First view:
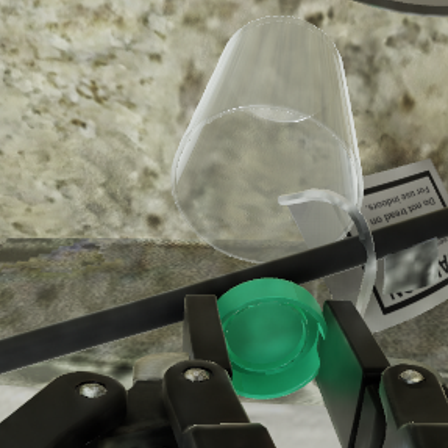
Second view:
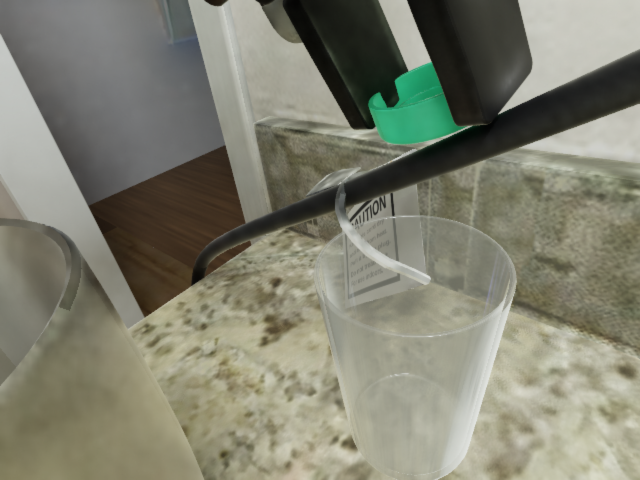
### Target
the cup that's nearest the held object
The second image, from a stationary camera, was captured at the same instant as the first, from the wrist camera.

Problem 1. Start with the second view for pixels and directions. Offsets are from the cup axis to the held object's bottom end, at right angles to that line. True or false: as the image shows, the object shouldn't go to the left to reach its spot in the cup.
False
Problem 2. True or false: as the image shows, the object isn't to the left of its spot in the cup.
True
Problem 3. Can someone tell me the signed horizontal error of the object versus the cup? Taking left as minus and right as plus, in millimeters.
+6 mm
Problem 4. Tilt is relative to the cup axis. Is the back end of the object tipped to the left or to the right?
left
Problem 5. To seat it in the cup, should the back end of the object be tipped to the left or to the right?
right
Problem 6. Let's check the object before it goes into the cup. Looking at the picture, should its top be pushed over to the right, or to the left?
Right
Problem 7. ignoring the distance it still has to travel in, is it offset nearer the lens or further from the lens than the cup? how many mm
further from the lens, 16 mm
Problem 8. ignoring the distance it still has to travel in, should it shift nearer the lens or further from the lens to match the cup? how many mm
nearer the lens, 16 mm
